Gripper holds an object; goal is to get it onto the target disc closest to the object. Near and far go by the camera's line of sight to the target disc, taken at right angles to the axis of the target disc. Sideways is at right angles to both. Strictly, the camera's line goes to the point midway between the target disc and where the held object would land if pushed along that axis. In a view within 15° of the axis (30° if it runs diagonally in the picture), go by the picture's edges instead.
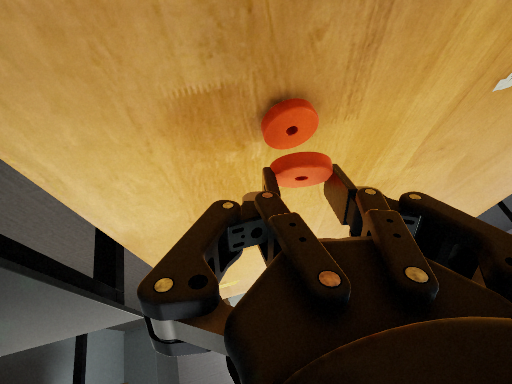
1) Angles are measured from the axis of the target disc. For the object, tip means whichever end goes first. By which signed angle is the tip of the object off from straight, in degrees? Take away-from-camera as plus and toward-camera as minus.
-9.3°
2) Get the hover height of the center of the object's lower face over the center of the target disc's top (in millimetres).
23.9
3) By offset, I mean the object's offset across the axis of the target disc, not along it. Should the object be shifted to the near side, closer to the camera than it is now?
Yes
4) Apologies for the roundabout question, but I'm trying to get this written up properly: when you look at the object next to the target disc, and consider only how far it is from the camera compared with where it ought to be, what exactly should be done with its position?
Move it closer to the camera
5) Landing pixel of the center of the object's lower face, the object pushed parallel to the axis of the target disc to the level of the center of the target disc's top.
(287, 135)
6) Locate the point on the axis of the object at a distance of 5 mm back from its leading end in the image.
(300, 171)
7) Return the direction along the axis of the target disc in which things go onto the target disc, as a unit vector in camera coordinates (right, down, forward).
[-0.25, -0.83, 0.50]
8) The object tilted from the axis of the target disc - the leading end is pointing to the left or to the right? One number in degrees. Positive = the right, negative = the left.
+15.8
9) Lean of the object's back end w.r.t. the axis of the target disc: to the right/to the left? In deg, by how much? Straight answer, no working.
15.8° left
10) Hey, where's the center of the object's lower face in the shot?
(299, 164)
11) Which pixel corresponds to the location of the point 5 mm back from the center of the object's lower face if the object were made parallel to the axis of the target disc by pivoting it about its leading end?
(302, 170)
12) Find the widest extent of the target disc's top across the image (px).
59
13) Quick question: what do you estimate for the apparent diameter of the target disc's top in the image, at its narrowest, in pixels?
37
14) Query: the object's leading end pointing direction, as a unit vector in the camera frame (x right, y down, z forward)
[-0.05, -0.96, 0.29]
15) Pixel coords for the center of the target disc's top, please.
(291, 130)
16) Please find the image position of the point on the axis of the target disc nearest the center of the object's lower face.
(304, 159)
